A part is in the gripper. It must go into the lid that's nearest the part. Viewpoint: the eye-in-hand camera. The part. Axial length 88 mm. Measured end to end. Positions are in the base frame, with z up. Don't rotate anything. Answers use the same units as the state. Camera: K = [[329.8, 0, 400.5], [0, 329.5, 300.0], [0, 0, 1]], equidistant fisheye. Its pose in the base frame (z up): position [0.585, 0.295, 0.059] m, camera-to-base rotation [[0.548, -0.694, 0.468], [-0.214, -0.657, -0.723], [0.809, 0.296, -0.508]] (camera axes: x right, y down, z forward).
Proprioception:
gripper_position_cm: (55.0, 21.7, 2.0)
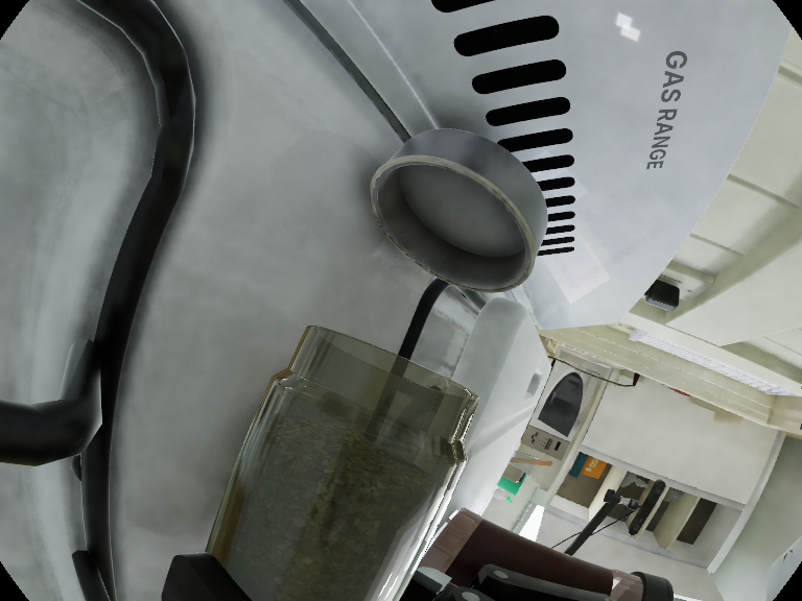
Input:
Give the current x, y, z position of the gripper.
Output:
(55.0, 21.7, 2.0)
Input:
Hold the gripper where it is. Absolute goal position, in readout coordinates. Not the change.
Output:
(55.0, 21.7, 2.0)
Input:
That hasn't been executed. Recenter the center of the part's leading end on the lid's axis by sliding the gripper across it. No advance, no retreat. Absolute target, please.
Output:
(54.9, 22.2, 1.7)
